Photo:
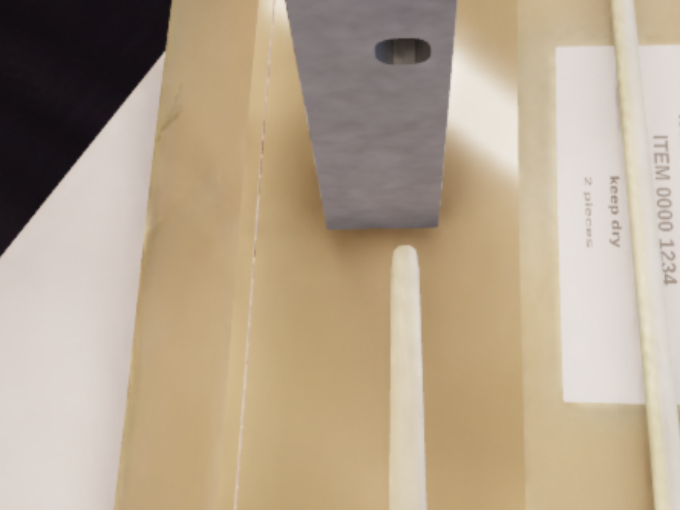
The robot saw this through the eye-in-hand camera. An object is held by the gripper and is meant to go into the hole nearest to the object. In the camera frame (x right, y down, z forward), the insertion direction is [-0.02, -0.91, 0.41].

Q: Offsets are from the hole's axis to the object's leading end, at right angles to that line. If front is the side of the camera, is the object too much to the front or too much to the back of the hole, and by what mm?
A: Too much to the back, 1.8 mm.

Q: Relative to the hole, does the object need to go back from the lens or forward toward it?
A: Forward toward the lens, 1.8 mm.

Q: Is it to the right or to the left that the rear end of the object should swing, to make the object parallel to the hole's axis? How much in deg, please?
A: 0°

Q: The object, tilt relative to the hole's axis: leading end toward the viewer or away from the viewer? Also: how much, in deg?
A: Away, 15°

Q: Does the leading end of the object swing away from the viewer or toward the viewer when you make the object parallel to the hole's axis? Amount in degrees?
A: Toward, 15°
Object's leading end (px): (405,249)
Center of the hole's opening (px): (402,51)
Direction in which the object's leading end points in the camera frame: [-0.01, -0.78, 0.63]
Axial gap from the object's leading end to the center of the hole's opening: 2.92 cm
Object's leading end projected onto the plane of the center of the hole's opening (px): (401,57)
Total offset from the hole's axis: 0.18 cm
